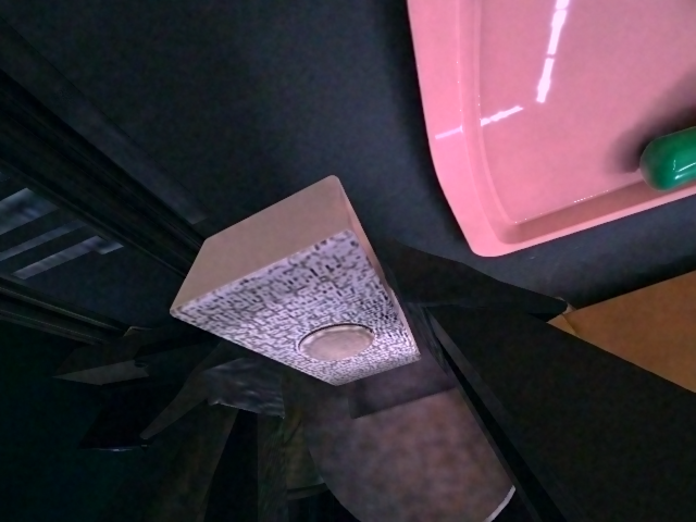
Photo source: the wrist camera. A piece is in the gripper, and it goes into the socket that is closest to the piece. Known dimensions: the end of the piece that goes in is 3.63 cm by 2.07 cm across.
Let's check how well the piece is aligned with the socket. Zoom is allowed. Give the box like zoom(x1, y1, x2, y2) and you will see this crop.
zoom(160, 142, 540, 522)
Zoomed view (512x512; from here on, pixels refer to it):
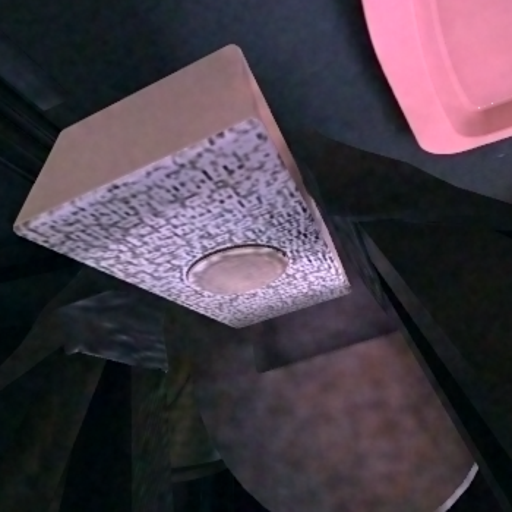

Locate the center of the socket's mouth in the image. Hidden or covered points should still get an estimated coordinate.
(310, 304)

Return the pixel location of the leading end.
(284, 276)

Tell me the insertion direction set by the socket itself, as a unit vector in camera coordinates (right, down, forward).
[0.40, 0.61, 0.69]

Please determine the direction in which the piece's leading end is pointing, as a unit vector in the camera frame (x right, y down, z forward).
[0.39, 0.61, 0.69]

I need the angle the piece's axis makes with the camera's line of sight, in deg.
24°

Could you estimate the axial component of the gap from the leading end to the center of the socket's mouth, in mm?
1.4 mm

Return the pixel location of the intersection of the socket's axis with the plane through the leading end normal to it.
(309, 302)

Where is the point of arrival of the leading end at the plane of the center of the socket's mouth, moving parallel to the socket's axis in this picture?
(285, 278)

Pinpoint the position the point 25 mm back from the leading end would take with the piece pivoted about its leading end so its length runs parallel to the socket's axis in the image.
(252, 245)

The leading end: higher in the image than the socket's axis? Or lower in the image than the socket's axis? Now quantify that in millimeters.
higher, 8.3 mm

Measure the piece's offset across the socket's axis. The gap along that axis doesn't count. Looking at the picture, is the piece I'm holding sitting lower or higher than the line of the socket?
higher

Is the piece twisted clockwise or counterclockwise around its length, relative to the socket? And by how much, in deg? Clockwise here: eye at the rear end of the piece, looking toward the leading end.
clockwise, 1°

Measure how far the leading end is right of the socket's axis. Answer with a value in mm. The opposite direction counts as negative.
-7.0

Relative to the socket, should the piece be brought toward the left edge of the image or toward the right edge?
It should be brought toward the right edge.

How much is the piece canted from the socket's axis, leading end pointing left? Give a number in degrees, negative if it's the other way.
+1

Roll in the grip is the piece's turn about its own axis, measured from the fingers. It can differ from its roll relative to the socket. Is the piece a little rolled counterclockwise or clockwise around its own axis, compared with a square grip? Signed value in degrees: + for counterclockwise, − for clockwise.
-2
